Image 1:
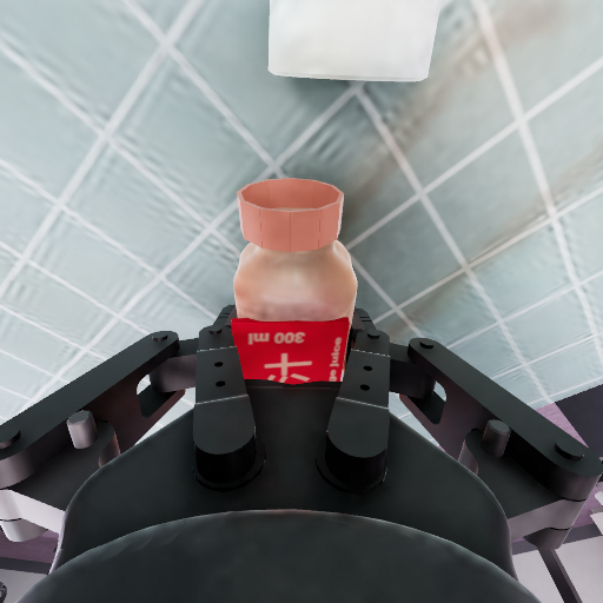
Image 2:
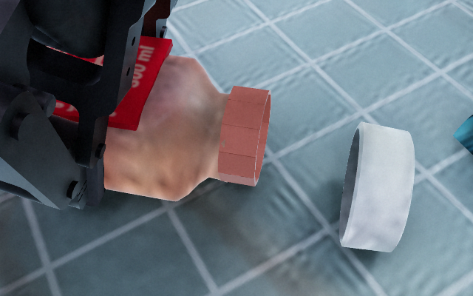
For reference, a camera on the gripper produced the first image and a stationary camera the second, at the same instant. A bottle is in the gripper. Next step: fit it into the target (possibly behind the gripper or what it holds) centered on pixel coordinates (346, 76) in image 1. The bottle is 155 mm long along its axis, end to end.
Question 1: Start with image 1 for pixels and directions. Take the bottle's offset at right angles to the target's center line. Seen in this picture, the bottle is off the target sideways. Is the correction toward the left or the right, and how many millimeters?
Toward the right, 15.0 mm
